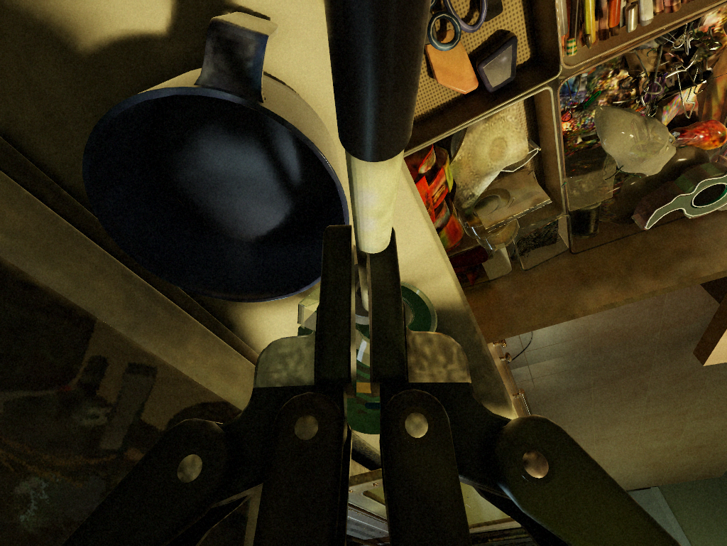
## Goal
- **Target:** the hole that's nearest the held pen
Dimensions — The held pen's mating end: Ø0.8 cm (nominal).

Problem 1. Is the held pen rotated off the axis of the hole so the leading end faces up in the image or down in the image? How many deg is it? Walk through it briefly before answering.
Leading end at (371, 303)
50 mm back along its center line: (371, 274)
If it were straight, that would be at (376, 279)
The difference has a component of 5.4 px up in the image
At about 3.12 px/mm, that's 5.4 / 3.12 = 1.7 mm
Its rear end leans asin(1.7 / 50) = 2° that way, so its leading end points down in the image
Answer: 2 degrees down
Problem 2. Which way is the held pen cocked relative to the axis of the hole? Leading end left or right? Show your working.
Leading end at (371, 303)
50 mm back along its center line: (371, 274)
If it were straight, that would be at (376, 279)
The difference has a component of 5.0 px left
At about 3.19 px/mm, that's 5.0 / 3.19 = 1.6 mm
Its rear end leans asin(1.6 / 50) = 2° that way, so its leading end points right
Answer: Right
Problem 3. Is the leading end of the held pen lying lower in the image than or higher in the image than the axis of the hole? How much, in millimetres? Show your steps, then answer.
Leading end at (371, 303), hole at (366, 288)
Gap along the axis ≈ 7.5 mm
Pushed straight in, it lands at (370, 305)
Its miss has a component of 17.2 px down in the image
Scale that way ≈ 2.08 px/mm
Offset = 17.2 / 2.08 = 8.3 mm
Answer: 8.3 mm lower
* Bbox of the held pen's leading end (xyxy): [362, 294, 380, 312]
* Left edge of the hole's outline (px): (355, 288)
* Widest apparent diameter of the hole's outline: 22 px
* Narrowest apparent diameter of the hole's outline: 22 px
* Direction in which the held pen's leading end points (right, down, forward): [0.02, 0.27, 0.96]
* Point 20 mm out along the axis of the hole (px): (367, 279)
